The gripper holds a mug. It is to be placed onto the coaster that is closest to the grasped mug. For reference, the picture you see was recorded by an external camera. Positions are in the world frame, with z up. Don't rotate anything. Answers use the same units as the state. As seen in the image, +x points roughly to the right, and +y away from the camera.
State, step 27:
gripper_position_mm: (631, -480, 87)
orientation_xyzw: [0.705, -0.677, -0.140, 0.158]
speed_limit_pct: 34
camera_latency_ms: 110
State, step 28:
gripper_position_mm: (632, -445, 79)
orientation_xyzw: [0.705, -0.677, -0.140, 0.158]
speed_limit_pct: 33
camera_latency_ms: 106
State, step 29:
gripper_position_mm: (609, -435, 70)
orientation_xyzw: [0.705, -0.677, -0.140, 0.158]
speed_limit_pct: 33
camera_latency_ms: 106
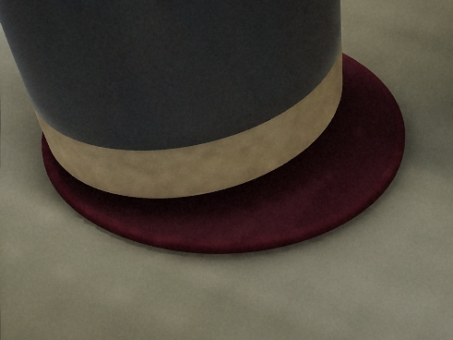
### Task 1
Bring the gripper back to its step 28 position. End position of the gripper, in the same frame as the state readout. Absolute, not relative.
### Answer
(632, -445, 79)
